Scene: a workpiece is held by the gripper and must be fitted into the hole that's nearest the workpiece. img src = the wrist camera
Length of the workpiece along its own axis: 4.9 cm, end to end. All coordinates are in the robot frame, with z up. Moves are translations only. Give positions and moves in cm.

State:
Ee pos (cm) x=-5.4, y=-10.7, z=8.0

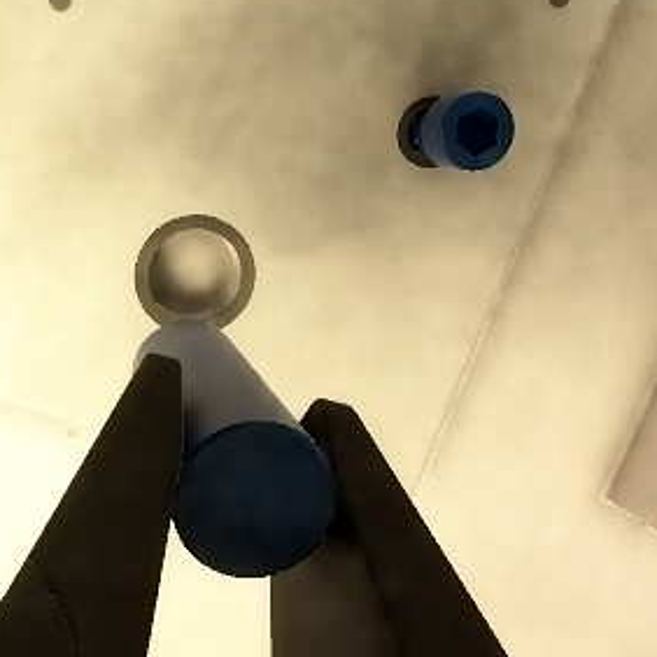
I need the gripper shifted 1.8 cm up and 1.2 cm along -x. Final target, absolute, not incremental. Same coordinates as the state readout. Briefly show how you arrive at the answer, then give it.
Now at x=-5.4, y=-10.7, z=8.0
Move by x=-1.2, y=0.0, z=1.8
x: -5.4 - 1.2 = -6.6
y: -10.7 + 0.0 = -10.7
z: 8.0 + 1.8 = 9.8
=> x=-6.6, y=-10.7, z=9.8
